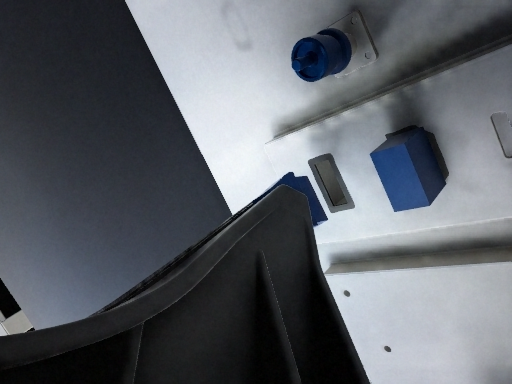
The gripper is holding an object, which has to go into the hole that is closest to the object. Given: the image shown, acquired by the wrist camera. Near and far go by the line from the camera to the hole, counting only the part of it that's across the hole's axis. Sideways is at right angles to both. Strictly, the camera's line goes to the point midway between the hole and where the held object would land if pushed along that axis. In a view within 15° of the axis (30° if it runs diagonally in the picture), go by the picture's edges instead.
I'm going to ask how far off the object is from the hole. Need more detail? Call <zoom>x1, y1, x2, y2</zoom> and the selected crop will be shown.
<zoom>280, 140, 380, 240</zoom>
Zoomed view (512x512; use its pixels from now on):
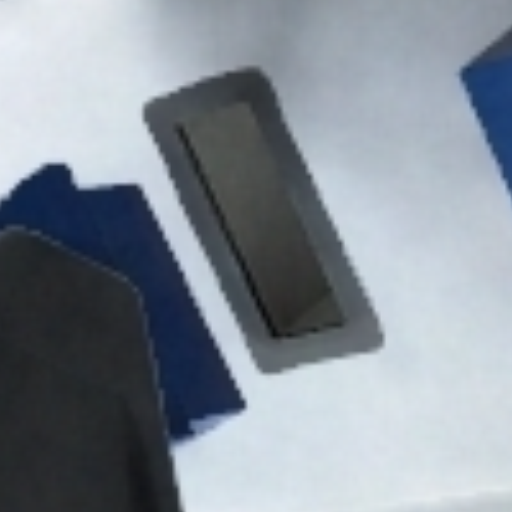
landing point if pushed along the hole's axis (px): (259, 232)
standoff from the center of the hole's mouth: 15 mm

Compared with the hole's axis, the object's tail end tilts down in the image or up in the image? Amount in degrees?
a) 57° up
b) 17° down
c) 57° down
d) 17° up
d

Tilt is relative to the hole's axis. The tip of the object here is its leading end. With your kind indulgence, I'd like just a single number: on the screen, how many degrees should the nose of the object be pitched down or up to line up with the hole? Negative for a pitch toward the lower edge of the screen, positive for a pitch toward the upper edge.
+17°

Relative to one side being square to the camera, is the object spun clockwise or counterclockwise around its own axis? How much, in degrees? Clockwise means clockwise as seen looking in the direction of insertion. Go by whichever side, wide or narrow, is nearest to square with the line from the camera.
counterclockwise, 19°
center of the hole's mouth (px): (260, 223)

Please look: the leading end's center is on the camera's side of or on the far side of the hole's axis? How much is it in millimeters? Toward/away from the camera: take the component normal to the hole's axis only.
far side, 1 mm
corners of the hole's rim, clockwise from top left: (172, 123), (247, 99), (349, 325), (272, 342)

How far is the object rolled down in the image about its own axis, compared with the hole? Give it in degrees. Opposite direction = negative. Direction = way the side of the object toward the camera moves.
-16

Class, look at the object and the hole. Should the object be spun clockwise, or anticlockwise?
clockwise
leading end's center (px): (160, 314)
